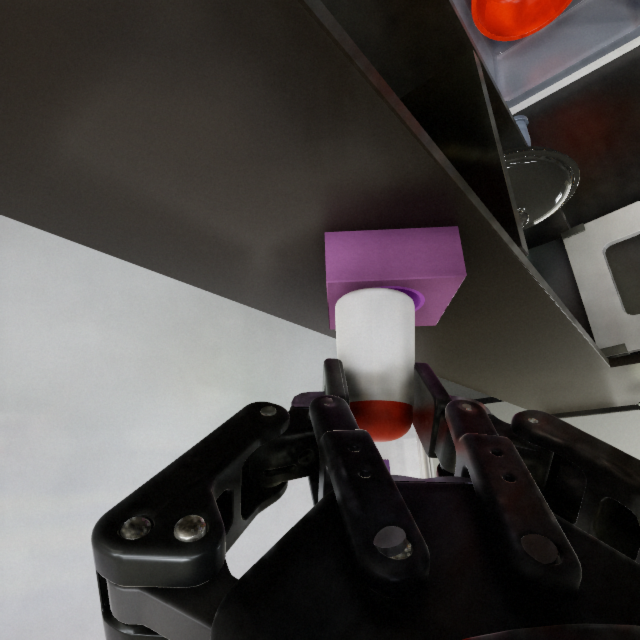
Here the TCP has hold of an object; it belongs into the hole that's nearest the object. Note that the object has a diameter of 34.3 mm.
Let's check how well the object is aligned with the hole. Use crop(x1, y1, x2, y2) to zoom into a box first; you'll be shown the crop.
crop(210, 150, 510, 450)
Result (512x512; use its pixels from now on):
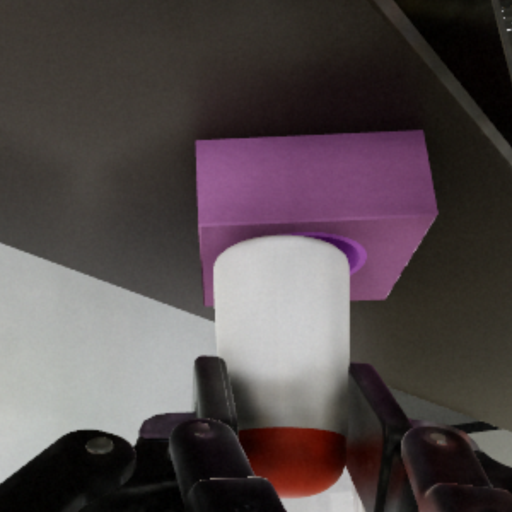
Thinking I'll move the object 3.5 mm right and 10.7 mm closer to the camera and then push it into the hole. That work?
Not yet. That move goes the wrong way. Swing the object's back end 3° right, pivoting on its leading end. Shift the object 3.5 mm right and 10.7 mm farther from the camera. Then slide it straight in.
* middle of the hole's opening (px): [293, 264]
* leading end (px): [280, 261]
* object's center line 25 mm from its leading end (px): [282, 354]
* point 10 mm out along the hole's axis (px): [296, 298]
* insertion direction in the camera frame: [-0.02, -0.93, 0.37]
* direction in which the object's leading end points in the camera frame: [0.03, -0.93, 0.37]
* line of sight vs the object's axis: 66°
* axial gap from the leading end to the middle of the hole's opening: 3.5 mm
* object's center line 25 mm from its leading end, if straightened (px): [287, 354]
